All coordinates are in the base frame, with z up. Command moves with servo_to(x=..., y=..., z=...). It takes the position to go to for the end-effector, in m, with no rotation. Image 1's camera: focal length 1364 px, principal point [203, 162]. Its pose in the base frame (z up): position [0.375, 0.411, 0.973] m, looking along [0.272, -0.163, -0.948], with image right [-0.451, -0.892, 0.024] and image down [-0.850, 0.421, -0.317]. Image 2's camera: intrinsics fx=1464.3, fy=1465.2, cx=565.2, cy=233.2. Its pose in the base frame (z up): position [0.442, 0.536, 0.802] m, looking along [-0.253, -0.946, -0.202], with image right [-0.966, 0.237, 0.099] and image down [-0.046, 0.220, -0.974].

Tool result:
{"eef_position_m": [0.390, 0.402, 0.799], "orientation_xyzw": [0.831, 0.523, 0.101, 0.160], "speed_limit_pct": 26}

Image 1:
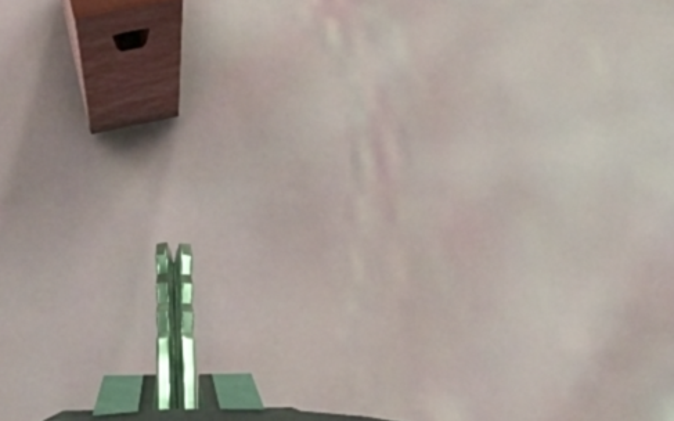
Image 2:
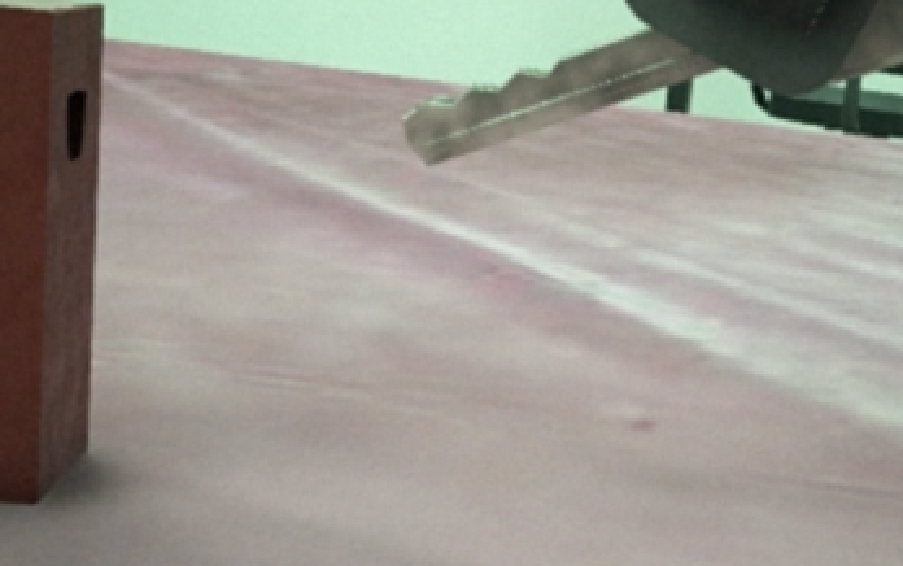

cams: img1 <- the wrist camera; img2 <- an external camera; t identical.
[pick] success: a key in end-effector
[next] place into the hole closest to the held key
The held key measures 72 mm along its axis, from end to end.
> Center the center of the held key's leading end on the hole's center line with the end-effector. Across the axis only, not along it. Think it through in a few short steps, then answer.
Now at [0.390, 0.402, 0.799]
Move by [0.000, -0.001, -0.002]
x: 0.390 + 0.000 = 0.390
y: 0.402 - 0.001 = 0.401
z: 0.799 - 0.002 = 0.797
Answer: servo_to(x=0.390, y=0.401, z=0.797)
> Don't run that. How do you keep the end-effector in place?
servo_to(x=0.390, y=0.402, z=0.799)
